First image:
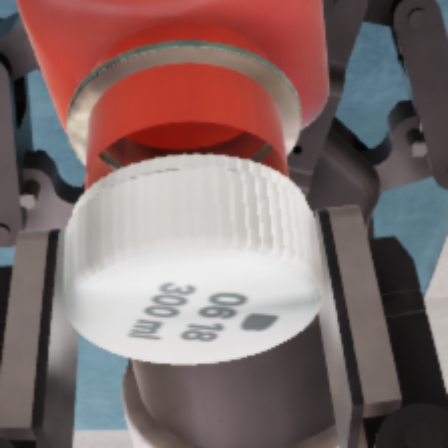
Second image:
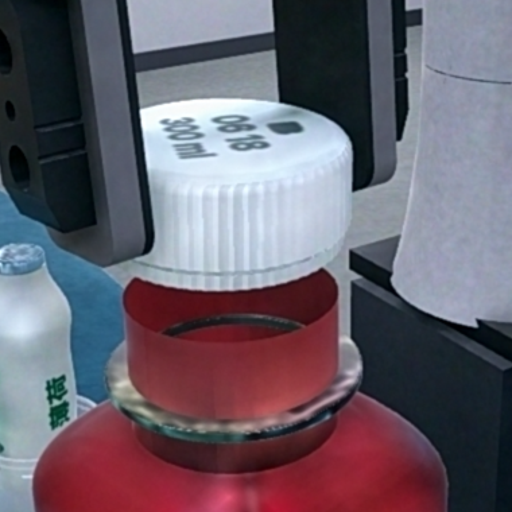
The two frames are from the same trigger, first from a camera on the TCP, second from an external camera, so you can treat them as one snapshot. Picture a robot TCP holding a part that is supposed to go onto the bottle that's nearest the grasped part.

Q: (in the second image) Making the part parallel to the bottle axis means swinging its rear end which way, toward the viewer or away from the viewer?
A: away
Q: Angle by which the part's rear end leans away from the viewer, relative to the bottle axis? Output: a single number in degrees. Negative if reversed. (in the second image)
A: -2
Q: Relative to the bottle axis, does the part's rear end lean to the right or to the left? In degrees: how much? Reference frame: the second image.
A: right, 2°
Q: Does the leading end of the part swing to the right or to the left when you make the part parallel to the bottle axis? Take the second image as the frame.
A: right
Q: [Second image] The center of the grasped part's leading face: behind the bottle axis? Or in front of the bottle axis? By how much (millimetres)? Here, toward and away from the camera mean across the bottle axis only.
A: behind, 1.9 mm
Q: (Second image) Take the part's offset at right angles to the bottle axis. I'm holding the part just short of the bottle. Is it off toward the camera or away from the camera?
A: It's off away from the camera.
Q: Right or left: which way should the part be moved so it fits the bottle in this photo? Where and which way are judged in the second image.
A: right
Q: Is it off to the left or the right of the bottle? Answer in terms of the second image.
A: left
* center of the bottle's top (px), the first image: (184, 130)
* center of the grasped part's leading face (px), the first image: (190, 222)
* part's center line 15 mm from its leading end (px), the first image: (194, 302)
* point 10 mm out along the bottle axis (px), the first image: (186, 174)
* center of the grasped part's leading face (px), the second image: (222, 236)
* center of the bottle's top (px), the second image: (233, 361)
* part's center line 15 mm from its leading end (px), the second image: (221, 148)
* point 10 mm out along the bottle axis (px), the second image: (231, 307)
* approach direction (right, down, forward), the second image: [0.03, 0.94, 0.35]
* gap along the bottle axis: 21.8 mm
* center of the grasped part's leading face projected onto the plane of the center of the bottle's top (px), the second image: (227, 356)
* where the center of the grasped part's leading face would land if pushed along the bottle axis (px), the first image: (185, 122)
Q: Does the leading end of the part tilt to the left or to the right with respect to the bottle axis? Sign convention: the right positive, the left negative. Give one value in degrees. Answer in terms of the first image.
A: 0
